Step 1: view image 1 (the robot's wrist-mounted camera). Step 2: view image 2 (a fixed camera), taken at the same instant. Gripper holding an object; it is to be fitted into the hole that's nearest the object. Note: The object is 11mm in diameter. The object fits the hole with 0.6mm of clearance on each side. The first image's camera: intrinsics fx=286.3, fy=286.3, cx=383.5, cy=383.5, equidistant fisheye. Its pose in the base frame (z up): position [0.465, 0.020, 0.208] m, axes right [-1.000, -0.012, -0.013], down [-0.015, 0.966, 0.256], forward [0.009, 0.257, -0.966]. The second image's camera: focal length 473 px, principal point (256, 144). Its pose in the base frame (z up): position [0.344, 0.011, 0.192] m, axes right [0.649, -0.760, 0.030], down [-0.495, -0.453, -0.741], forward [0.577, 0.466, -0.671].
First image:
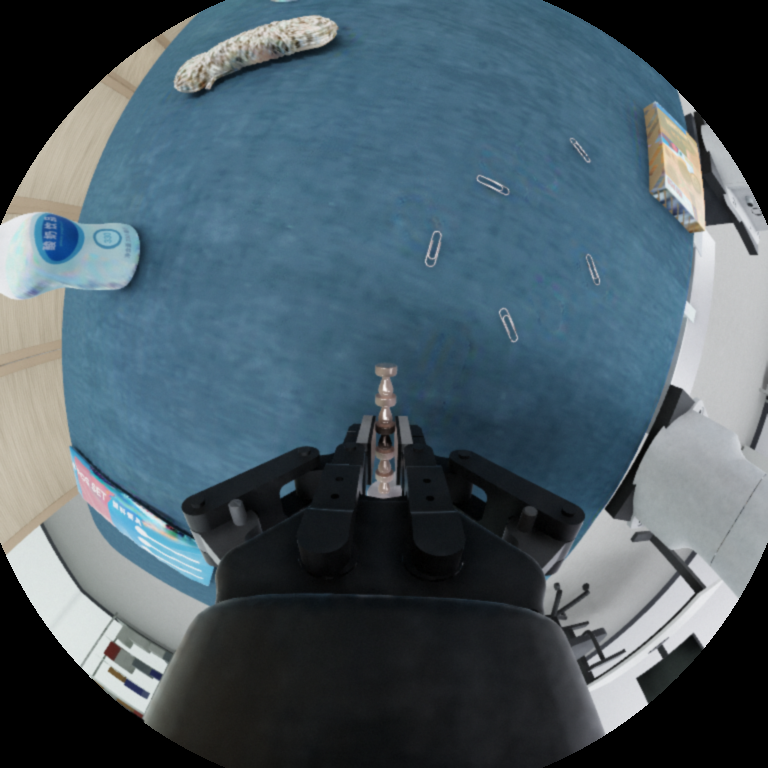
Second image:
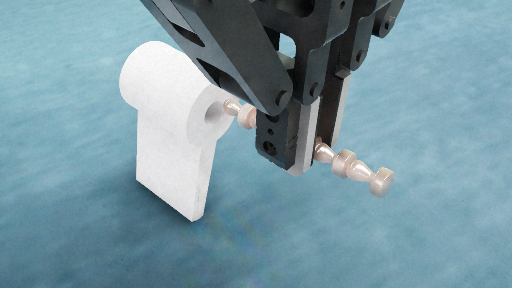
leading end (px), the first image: (384, 491)
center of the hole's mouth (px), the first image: (394, 492)
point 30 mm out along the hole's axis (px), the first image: (396, 450)
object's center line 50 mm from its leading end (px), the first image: (385, 419)
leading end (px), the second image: (226, 104)
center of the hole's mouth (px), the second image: (214, 113)
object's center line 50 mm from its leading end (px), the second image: (319, 151)
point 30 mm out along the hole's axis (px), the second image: (266, 144)
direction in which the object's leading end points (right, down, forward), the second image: [-0.76, -0.41, 0.51]
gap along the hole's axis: 1.2 mm
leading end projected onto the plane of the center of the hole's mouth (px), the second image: (224, 103)
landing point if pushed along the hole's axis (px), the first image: (384, 493)

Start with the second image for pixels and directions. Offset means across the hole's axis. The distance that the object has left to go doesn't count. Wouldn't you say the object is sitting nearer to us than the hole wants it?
No

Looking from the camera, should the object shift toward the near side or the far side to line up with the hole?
Near side

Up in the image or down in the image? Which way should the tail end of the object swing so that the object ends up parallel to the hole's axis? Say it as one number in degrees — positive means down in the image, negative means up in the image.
+2

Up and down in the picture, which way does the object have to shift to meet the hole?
Down

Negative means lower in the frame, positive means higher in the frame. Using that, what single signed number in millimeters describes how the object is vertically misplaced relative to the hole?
+6.0 mm

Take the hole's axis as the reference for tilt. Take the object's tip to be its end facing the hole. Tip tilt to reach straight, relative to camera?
3° toward the camera.

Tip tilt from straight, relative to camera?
3° away from the camera.

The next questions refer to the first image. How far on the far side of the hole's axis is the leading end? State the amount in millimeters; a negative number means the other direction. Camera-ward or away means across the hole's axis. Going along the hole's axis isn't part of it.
-1.9

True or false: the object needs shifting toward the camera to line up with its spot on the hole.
False

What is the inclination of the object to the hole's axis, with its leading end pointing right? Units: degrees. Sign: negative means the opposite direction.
0

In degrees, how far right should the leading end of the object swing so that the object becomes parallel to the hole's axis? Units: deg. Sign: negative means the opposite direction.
0
